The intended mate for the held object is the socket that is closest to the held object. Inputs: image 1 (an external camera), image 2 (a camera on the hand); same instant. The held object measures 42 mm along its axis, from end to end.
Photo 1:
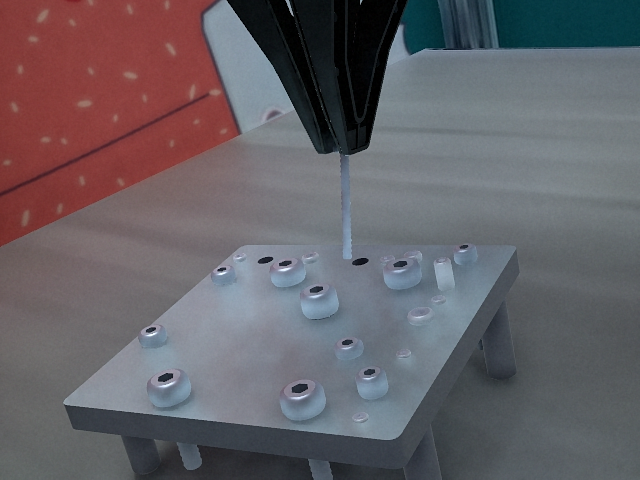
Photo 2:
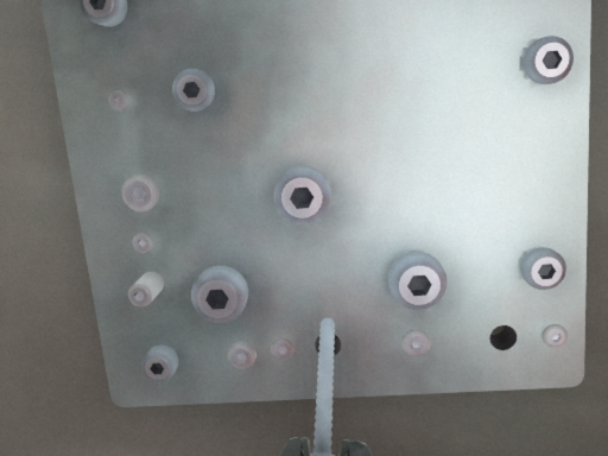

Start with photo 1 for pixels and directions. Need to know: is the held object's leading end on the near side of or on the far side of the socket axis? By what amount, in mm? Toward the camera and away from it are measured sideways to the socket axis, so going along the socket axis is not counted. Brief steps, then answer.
Photo 1: leading end at x=347, y=258, socket at x=360, y=261
Photo 2: leading end at x=327, y=322, socket at x=328, y=345
Let g be the gap along the axis, d the offset away from photo 1's camera, and s the offset to the right in photo 1
s ≈ -4.2 mm
In photo 1 it looks 2.0 mm out along the axis: 0.92 g + 0.4 d = 2.0
In photo 2 it looks -0.2 mm across the axis (right is positive): 0.58 d - 0.82 s = -0.2
Solving: g = 4.9 mm, d = -6.3 mm
Answer: near side, 6.3 mm
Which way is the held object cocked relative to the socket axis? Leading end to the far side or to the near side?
near side
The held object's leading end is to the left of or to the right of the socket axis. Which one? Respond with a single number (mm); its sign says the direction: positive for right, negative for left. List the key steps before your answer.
Leading end at x=347, y=258, socket at x=360, y=261
Gap along the axis ≈ 5.0 mm
Pushed straight in, it lands at x=350, y=271
Its miss has a component of 12.0 px left
Scale that way ≈ 2.82 px/mm
Offset = 12.0 / 2.82 = 4.3 mm
Answer: -4.3
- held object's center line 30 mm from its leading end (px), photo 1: x=345, y=172
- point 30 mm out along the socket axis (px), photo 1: x=343, y=184
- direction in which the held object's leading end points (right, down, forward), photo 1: [0.03, 0.99, 0.13]
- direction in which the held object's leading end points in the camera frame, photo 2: [0.06, -0.51, 0.86]
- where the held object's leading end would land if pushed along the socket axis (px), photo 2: x=327, y=314
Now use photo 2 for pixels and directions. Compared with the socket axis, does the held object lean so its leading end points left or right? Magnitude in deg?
right, 1°
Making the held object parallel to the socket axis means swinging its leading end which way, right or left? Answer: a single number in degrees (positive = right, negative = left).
-1
